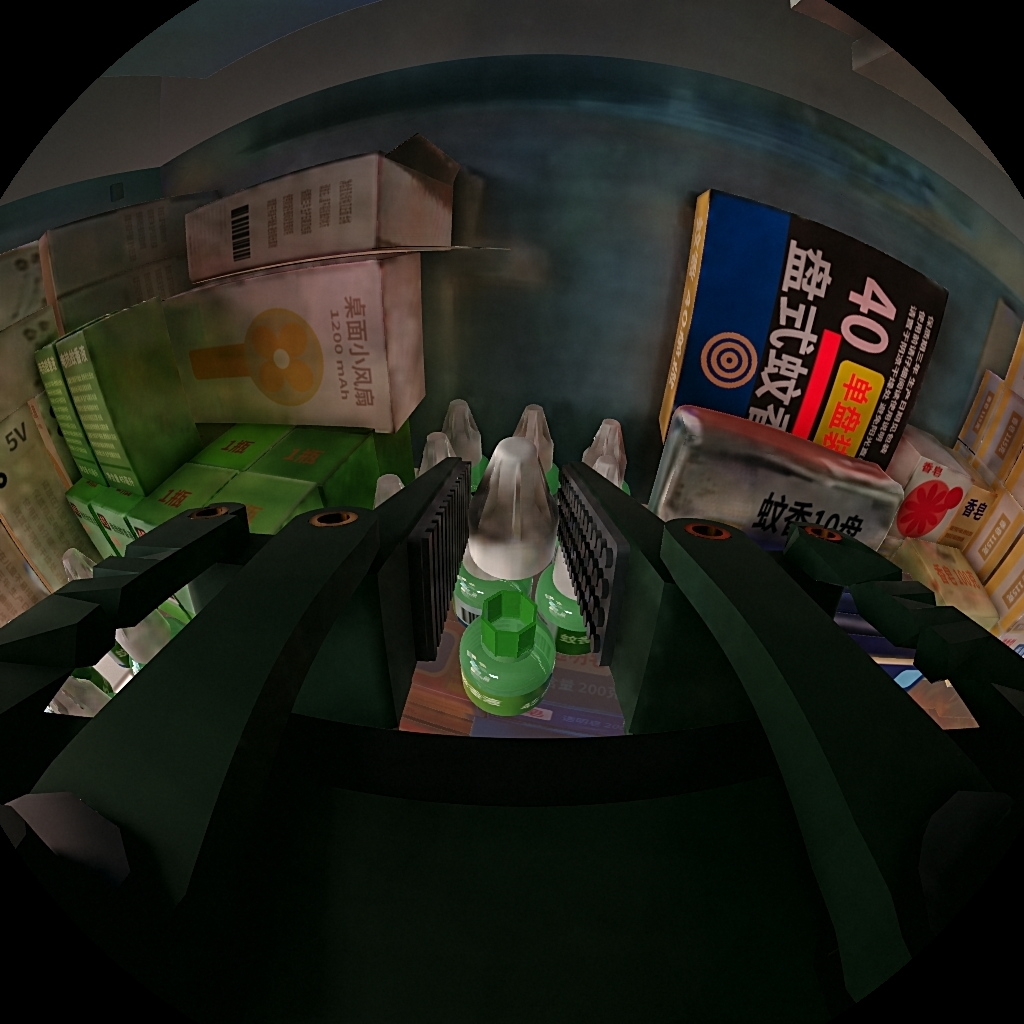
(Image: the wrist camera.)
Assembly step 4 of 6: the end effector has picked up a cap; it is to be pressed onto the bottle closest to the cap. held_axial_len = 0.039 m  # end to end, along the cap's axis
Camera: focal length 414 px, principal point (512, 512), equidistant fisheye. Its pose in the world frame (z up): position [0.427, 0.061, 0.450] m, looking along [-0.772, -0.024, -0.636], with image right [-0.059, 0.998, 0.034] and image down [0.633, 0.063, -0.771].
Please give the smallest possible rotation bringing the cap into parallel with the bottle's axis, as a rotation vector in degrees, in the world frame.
[0, -9, 0]
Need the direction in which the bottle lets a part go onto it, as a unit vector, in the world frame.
[0.00, 0.00, -1.00]
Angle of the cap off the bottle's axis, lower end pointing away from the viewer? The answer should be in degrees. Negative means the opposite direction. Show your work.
If it were straight, the cap would be seen about 46° from end-on
It's seen about 37° from end-on
Its upper end leans 46 - 37 = 9° toward the viewer, so its lower end points away from the viewer
Answer: +9
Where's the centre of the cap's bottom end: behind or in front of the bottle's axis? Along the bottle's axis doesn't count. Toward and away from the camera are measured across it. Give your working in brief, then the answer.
Lower end at (511, 543), bottle at (509, 611)
Gap along the axis ≈ 32.6 mm
Pushed straight on, it lands at (508, 607)
Its miss has a component of 4.7 px away from the viewer
Scale that way ≈ 2.15 px/mm
Offset = 4.7 / 2.15 = 2.2 mm
Answer: behind
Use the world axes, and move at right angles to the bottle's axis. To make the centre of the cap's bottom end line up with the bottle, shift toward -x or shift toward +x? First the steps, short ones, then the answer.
Move to the right ≈ 0.3 mm, along [-0.02, 1.00, 0.00]
Move away from the viewer ≈ -2.2 mm, along [-1.00, -0.02, 0.00]
x: 0.3 × -0.02 + -2.2 × -1.0 = 2.2 mm
Answer: +x
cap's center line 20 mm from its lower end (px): (514, 500)
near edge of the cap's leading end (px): (510, 580)
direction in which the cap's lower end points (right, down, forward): [-0.03, 0.66, 0.75]
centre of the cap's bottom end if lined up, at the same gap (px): (512, 548)
